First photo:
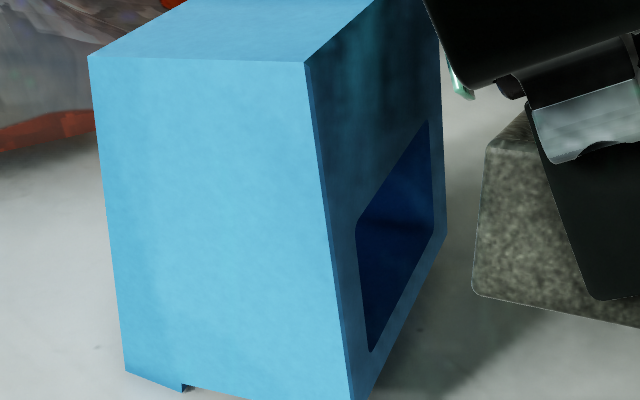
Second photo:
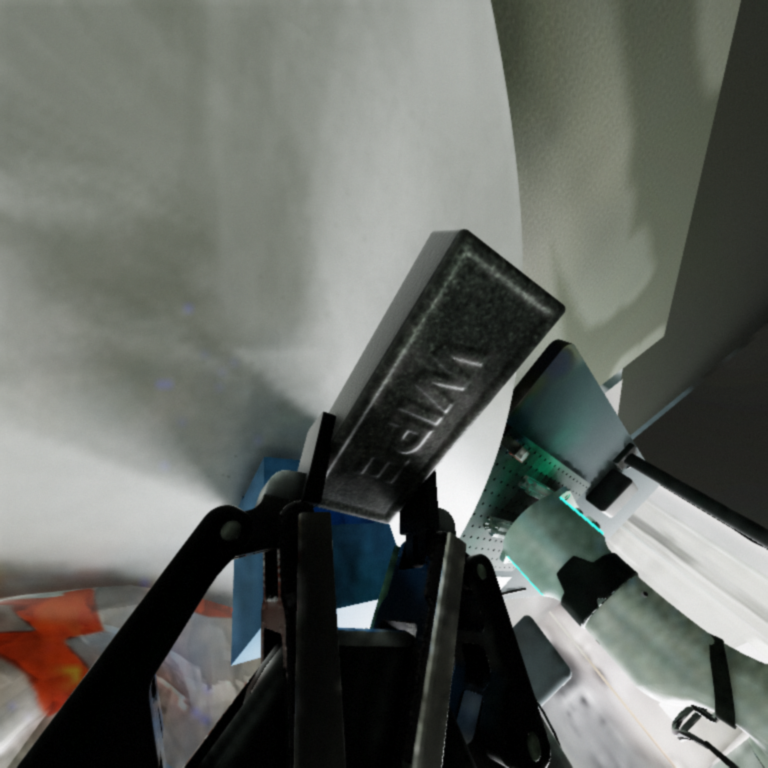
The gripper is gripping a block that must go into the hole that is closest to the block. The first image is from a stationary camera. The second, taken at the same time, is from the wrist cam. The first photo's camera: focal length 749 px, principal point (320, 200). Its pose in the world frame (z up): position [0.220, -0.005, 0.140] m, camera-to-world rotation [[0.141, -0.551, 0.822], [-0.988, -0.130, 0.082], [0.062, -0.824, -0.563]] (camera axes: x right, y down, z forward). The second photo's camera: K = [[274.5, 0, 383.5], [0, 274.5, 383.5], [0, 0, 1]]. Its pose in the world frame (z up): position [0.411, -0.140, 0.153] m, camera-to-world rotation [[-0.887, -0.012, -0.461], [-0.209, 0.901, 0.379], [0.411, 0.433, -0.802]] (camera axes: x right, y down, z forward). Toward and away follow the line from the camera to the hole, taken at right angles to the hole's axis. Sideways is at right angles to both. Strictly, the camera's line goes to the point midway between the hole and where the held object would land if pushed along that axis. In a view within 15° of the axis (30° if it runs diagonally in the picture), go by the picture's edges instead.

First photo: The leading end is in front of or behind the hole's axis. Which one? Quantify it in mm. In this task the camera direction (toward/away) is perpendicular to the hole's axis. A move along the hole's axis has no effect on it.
1.4 mm in front
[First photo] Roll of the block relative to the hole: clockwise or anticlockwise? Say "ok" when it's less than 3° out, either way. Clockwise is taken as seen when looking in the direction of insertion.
Clockwise
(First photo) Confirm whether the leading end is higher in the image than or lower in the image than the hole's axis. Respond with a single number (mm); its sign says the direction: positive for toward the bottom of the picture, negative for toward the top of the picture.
-11.5
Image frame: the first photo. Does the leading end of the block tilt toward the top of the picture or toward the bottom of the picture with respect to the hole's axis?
Up
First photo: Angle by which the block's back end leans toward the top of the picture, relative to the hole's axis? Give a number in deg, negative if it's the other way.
-3.5
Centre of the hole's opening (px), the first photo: (400, 228)
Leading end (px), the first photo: (502, 187)
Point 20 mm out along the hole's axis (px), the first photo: (487, 238)
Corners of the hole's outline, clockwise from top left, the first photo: (428, 115), (434, 230), (369, 357), (353, 226)
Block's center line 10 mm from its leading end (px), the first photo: (549, 194)
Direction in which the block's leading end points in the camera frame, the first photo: [-0.91, -0.16, 0.39]
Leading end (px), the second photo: (345, 489)
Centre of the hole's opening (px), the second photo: (332, 497)
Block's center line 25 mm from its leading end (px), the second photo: (367, 456)
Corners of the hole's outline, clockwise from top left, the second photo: (287, 470), (361, 476), (375, 523), (291, 526)
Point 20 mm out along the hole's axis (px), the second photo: (347, 476)
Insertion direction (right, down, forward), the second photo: [-0.50, 0.76, 0.40]
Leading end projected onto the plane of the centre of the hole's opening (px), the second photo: (327, 513)
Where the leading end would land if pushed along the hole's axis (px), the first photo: (404, 178)
